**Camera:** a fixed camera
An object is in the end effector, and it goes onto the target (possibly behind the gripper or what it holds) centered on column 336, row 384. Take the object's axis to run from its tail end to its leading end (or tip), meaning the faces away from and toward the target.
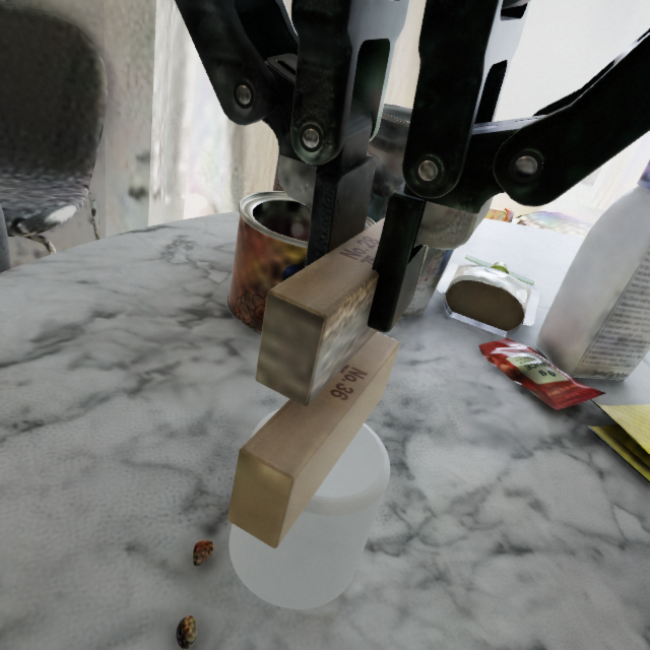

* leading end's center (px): [349, 328]
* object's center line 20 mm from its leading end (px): [364, 266]
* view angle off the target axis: 54°
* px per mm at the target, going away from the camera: 2.1
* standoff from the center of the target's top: 12.1 mm
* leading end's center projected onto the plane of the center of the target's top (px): [340, 362]

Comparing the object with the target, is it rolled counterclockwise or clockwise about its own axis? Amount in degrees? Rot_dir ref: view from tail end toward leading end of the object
clockwise, 1°

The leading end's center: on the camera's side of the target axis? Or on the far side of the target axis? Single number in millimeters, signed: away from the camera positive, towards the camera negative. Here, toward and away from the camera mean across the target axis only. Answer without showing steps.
11.3

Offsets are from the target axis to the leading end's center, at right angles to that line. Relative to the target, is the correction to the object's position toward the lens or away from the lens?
Toward the lens

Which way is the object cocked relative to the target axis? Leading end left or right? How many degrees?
right, 1°

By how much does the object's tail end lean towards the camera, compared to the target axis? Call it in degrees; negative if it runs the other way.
3

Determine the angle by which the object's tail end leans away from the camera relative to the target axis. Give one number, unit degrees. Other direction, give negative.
-3
